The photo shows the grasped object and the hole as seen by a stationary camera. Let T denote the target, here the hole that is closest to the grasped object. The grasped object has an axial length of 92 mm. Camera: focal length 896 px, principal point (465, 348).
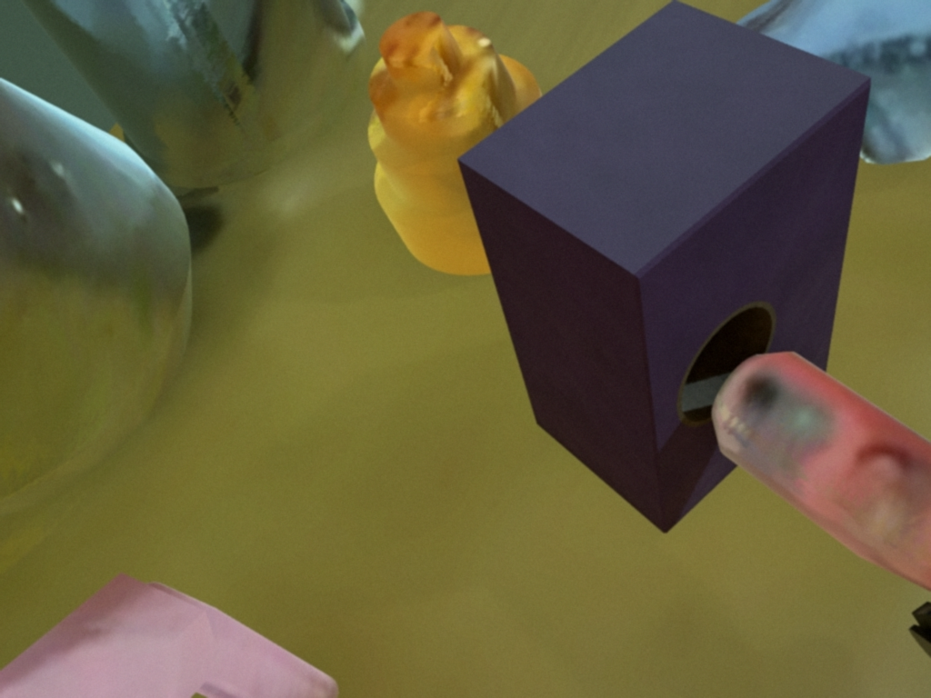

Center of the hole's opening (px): (728, 365)
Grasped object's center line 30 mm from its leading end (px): (885, 494)
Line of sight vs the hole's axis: 68.0 deg
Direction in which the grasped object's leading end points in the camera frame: [-0.60, -0.54, 0.58]
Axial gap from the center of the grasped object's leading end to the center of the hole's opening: 3.2 mm
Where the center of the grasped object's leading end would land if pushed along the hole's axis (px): (724, 379)
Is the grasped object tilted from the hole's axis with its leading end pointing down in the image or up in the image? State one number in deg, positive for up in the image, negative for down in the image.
1.2
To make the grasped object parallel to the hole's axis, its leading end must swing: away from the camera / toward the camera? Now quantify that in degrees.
Toward, 0.4 deg
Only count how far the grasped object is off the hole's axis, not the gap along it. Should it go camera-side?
Yes.
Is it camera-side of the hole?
No.
